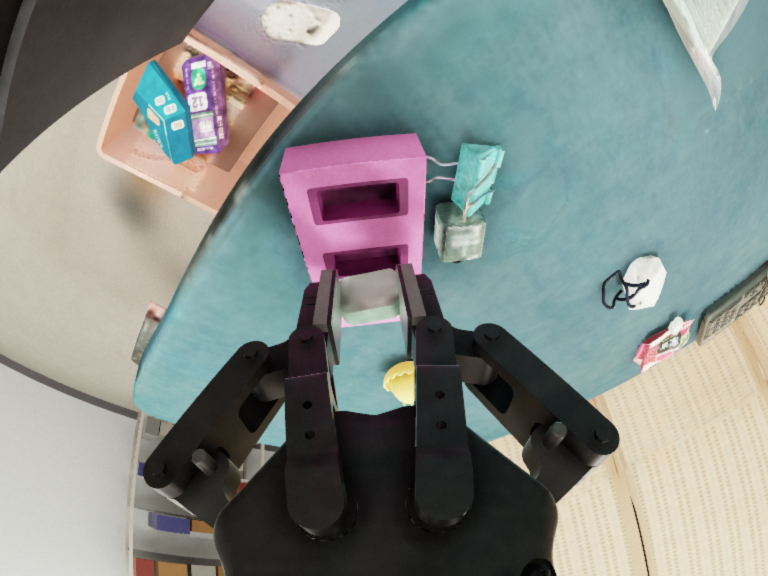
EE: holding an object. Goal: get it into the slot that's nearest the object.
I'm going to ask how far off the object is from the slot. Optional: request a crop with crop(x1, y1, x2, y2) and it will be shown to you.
crop(330, 210, 470, 350)
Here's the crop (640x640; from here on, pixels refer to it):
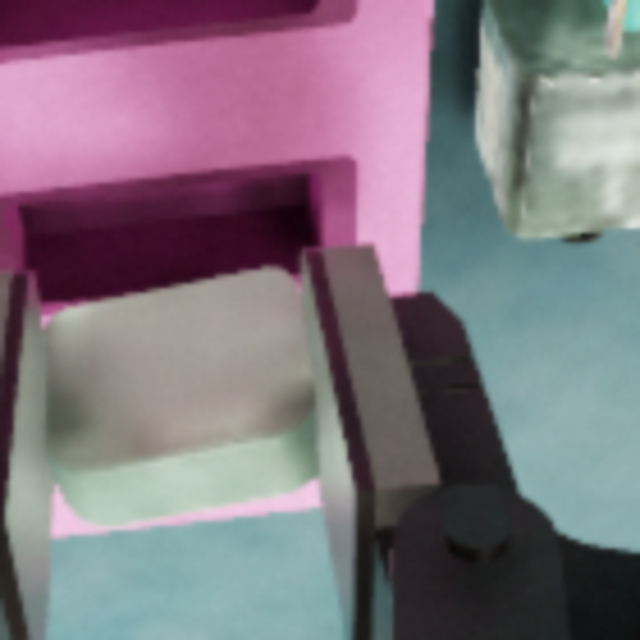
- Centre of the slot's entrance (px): [168, 240]
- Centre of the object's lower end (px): [175, 318]
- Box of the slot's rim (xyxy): [1, 170, 323, 306]
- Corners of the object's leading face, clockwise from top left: [42, 312], [290, 262], [305, 325], [67, 372]
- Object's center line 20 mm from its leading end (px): [189, 473]
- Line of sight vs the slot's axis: 46.7°
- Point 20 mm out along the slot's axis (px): [183, 390]
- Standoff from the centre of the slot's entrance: 8.3 mm
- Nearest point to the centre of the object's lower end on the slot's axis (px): [174, 299]
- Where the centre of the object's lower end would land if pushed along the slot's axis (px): [169, 260]
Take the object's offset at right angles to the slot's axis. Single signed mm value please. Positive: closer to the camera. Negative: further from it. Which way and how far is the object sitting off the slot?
-3.0
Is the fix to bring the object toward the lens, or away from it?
Toward the lens, 3.0 mm.
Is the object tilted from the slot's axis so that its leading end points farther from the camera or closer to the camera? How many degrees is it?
Farther, 2.5°
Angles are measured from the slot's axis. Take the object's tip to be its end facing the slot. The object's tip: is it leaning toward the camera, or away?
away
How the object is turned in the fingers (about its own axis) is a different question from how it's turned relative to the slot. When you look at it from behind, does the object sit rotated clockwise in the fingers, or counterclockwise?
counterclockwise
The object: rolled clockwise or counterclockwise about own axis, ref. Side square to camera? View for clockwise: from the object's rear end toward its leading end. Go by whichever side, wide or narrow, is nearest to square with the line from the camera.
Counterclockwise
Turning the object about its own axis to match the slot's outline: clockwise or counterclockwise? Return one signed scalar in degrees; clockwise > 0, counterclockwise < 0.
7.7
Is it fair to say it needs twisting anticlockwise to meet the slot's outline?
No
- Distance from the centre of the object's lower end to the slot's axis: 3.0 mm
